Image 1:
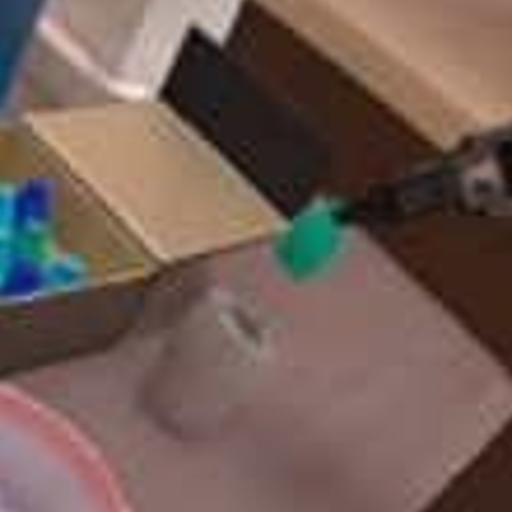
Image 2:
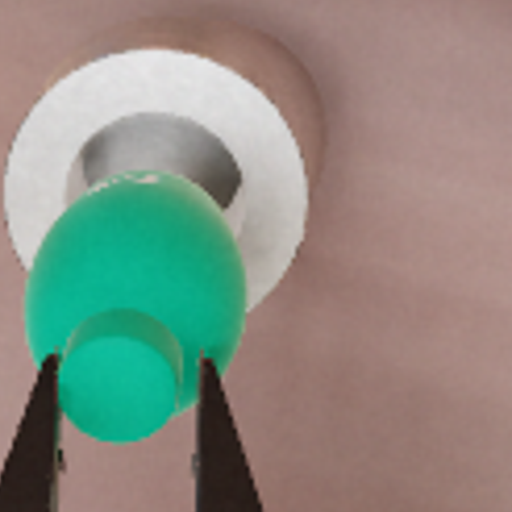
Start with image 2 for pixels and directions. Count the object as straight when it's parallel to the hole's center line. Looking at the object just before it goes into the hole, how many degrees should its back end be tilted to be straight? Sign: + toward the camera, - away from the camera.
+2°
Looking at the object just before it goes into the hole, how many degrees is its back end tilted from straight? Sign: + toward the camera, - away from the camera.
-2°
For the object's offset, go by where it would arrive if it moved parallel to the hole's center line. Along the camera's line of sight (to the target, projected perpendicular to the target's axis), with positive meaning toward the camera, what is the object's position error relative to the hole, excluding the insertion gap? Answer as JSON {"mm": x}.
{"mm": 4.8}
